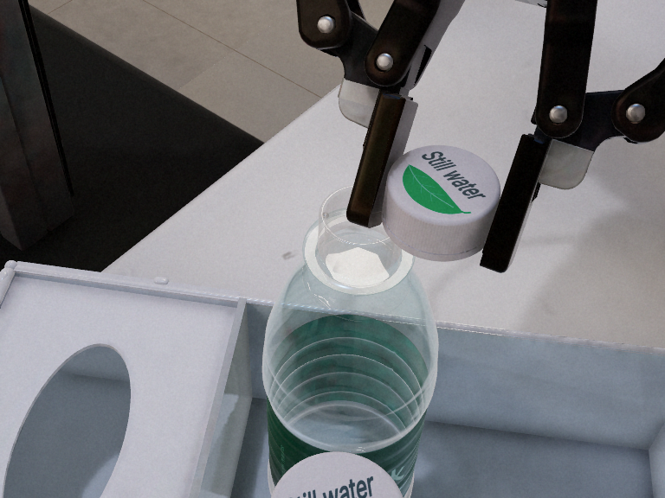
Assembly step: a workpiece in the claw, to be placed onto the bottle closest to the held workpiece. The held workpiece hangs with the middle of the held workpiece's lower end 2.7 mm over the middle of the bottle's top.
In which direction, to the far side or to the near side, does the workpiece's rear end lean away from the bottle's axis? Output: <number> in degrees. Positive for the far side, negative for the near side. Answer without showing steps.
0.5

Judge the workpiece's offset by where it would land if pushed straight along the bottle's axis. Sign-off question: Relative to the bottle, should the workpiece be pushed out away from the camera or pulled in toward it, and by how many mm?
Out away from the camera, 0.8 mm

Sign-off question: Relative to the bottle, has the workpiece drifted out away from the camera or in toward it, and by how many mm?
In toward the camera, 0.8 mm

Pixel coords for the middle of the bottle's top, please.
(361, 214)

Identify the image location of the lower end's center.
(437, 219)

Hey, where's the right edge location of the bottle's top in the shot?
(405, 219)

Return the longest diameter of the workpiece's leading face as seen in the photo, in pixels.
114

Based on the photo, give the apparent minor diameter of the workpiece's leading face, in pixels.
81

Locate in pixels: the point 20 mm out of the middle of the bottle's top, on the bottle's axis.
(365, 165)

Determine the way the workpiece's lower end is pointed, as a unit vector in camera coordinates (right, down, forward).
[-0.03, 0.66, 0.75]

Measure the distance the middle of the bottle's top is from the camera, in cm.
27.3 cm

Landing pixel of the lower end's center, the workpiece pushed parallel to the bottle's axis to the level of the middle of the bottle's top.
(436, 225)

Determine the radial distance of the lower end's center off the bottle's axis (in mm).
22.2
